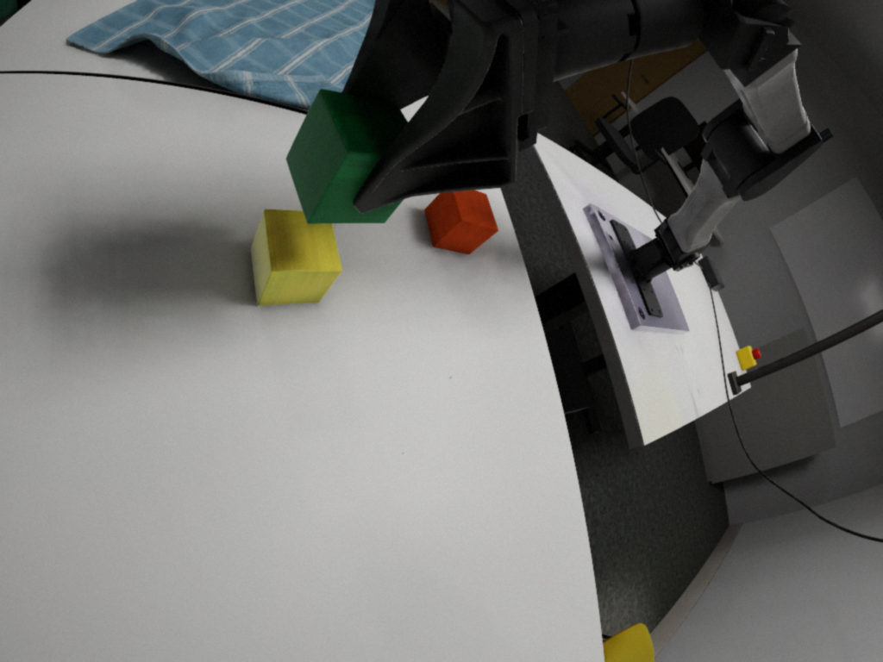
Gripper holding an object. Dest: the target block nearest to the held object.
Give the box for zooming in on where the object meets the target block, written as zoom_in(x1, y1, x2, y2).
zoom_in(170, 80, 440, 350)
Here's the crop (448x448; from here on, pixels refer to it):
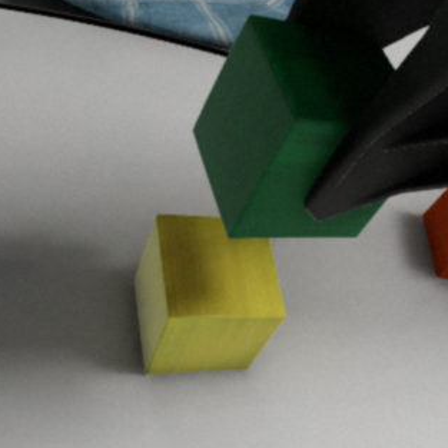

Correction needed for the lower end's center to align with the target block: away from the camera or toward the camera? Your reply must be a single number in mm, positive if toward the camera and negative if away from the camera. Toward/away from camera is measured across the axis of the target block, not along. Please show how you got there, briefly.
Lower end at (273, 183), target block at (220, 263)
Gap along the axis ≈ 54.0 mm
Pushed straight on, it lands at (224, 269)
Its miss has a component of 3.2 px toward the camera
Scale that way ≈ 1.92 px/mm
Offset = 3.2 / 1.92 = 1.7 mm
Final answer: -1.7

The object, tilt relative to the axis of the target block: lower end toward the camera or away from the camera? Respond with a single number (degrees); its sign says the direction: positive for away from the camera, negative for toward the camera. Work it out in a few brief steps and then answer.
If it were straight, the object would be seen about 48° from end-on
It's seen about 51° from end-on
Its tail end leans 51 - 48 = 3° away from the camera, so its lower end points toward the camera
Final answer: -3

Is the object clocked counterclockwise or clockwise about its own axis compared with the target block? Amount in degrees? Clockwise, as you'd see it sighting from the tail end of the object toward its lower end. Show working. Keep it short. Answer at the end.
Across its lower end, its midline runs from (207, 181) to (332, 186)
Matched to the target block, that would run from (205, 174) to (335, 192)
So it's rolled about 7° counterclockwise
Final answer: counterclockwise, 7°

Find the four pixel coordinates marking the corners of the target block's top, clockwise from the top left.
(156, 212), (266, 219), (287, 317), (168, 318)

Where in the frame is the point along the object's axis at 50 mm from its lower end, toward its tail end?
(343, 73)

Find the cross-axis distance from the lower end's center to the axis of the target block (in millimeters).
3.0 mm

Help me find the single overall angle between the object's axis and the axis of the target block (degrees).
4°
